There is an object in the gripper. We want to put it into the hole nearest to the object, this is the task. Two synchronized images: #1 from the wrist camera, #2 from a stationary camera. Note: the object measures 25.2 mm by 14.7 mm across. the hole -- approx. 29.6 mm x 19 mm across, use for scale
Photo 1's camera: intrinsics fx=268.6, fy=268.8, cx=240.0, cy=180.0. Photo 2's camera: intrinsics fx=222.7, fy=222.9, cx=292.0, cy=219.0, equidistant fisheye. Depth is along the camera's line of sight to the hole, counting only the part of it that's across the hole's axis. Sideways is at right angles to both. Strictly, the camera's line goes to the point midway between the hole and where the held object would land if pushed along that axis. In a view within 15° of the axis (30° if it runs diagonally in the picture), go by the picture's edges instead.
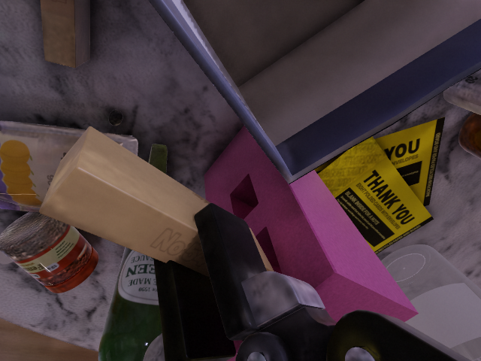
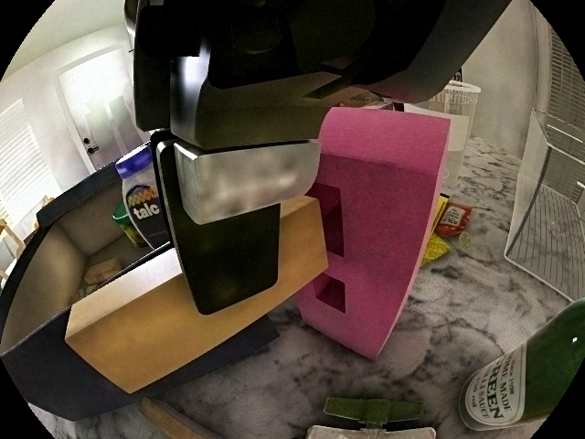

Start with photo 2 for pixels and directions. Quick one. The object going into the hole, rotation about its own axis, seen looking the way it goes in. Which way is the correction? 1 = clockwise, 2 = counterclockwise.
1
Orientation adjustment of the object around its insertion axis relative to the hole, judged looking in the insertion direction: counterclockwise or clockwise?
clockwise
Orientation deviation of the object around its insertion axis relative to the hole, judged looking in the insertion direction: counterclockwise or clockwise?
counterclockwise
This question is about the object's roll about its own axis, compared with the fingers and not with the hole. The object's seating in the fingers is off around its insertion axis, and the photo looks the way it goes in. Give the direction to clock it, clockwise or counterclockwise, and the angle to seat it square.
clockwise, 9°
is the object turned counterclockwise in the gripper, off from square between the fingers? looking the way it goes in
yes
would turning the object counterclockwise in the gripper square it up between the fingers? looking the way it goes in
no
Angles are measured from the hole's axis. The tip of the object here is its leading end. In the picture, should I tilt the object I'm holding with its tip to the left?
Yes
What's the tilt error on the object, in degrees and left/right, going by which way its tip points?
12° right
